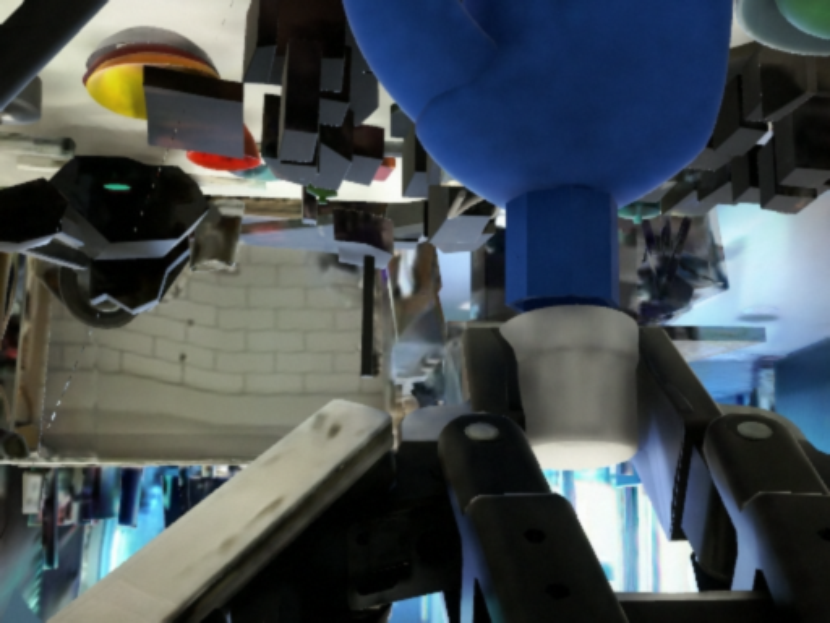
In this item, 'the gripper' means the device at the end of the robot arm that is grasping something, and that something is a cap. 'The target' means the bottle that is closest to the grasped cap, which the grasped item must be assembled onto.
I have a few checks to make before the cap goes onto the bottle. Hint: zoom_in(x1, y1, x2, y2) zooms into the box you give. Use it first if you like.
zoom_in(440, 250, 710, 520)
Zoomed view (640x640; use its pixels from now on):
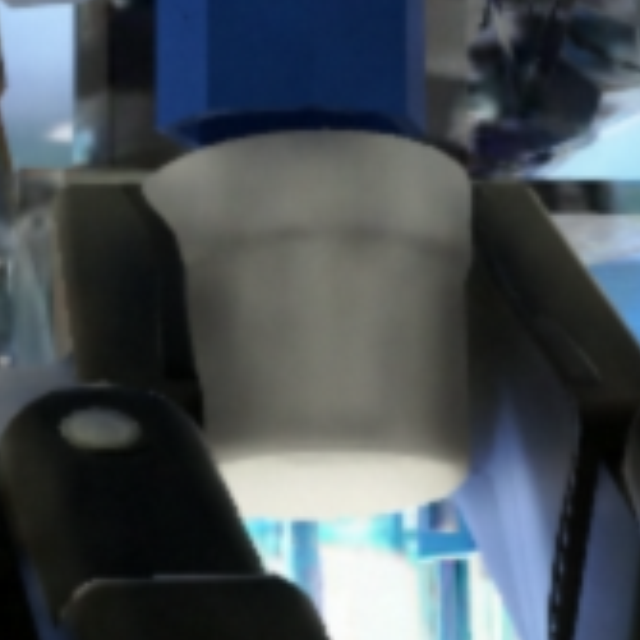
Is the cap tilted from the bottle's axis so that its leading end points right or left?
Left
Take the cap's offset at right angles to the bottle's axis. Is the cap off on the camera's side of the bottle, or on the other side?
the other side
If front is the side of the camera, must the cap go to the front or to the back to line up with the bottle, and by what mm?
To the front, 4.7 mm.
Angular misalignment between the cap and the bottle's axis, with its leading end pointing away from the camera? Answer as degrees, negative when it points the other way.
13
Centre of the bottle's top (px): (291, 131)
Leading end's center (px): (300, 195)
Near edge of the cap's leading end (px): (298, 128)
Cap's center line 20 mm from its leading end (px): (317, 448)
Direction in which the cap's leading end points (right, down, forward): [0.01, -0.91, 0.40]
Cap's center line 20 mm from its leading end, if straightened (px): (302, 458)
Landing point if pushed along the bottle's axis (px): (300, 143)
